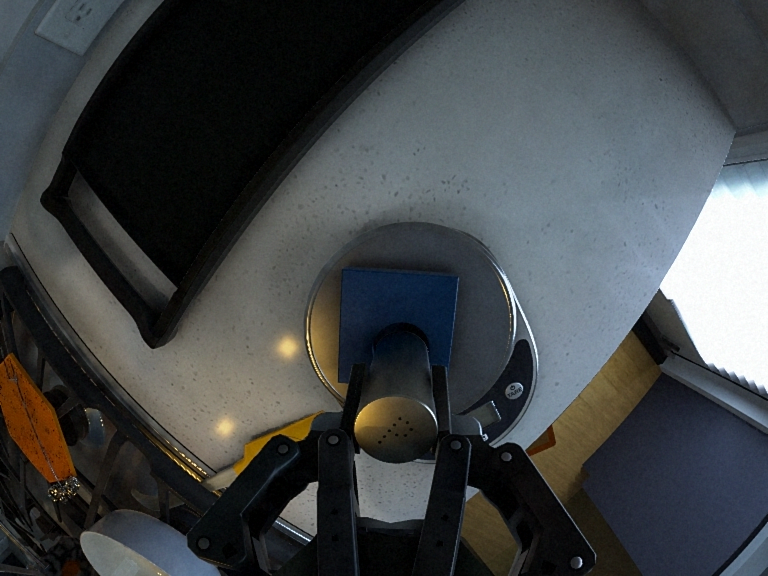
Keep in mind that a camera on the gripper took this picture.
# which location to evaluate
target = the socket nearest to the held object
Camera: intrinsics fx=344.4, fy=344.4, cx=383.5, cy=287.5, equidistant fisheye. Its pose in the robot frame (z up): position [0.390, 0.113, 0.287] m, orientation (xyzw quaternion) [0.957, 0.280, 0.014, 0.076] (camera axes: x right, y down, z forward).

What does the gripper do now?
Tilt the held object's back end 3° to the right, pivoting on its leading end. Shift the held object 2.5 mm toward the viewer. Then guide it straight in.
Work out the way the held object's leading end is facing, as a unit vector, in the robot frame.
[0.05, 0.04, -1.00]
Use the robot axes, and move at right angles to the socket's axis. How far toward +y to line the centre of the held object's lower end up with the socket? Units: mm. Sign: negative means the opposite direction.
2.1
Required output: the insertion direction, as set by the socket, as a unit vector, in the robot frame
[0.00, 0.00, -1.00]
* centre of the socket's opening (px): [401, 350]
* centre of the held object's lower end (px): [401, 356]
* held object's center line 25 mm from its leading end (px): [400, 373]
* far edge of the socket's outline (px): [403, 376]
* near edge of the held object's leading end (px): [398, 330]
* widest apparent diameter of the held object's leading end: 55 px
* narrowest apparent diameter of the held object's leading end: 51 px
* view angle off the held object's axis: 21°
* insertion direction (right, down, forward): [0.02, -0.15, 0.99]
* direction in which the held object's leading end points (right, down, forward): [0.07, -0.16, 0.98]
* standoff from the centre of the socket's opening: 4.5 mm
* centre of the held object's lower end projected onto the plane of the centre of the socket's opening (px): [401, 354]
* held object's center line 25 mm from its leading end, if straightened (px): [402, 373]
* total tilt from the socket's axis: 3°
